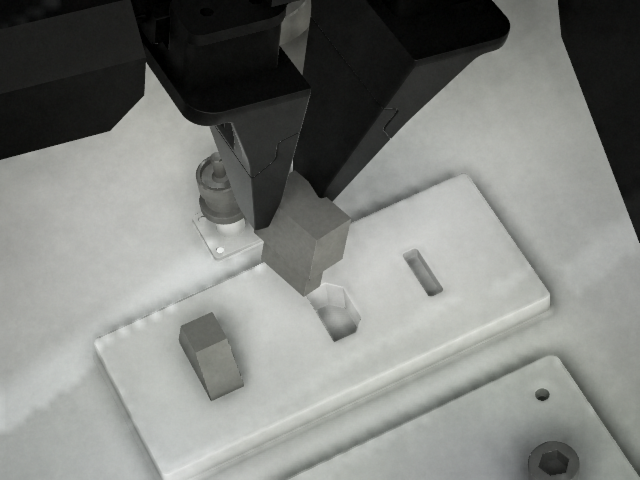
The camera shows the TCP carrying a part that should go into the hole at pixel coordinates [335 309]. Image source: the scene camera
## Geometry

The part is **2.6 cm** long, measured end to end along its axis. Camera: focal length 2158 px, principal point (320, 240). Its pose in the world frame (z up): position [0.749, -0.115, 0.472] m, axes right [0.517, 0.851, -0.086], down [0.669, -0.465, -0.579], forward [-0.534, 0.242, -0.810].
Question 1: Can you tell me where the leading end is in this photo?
(293, 270)

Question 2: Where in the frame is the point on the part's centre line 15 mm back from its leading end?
(300, 233)

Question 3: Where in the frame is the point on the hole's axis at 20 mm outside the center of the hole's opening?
(329, 267)

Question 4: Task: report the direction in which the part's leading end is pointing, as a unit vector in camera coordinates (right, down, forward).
[-0.13, 0.66, 0.74]

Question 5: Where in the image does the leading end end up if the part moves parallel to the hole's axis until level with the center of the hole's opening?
(302, 328)

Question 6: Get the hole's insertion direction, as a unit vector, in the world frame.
[0.00, 0.00, -1.00]

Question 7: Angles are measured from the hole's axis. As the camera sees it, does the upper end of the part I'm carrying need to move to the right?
No

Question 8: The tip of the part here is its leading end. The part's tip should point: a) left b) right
b

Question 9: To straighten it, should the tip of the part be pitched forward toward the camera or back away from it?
The tip should be pitched back away from the camera.

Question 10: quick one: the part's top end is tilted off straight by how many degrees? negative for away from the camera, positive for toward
-4°

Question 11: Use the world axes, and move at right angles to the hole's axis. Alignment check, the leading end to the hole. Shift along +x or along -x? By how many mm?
0.4 mm -x

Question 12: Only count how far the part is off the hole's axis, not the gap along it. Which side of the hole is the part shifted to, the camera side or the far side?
The camera side, 4.7 mm.

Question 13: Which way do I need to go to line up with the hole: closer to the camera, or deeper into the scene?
Deeper into the scene.

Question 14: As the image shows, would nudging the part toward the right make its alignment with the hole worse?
No

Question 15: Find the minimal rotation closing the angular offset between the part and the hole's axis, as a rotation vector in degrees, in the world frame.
[14, -1, 0]

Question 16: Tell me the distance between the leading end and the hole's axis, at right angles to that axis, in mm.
10.7
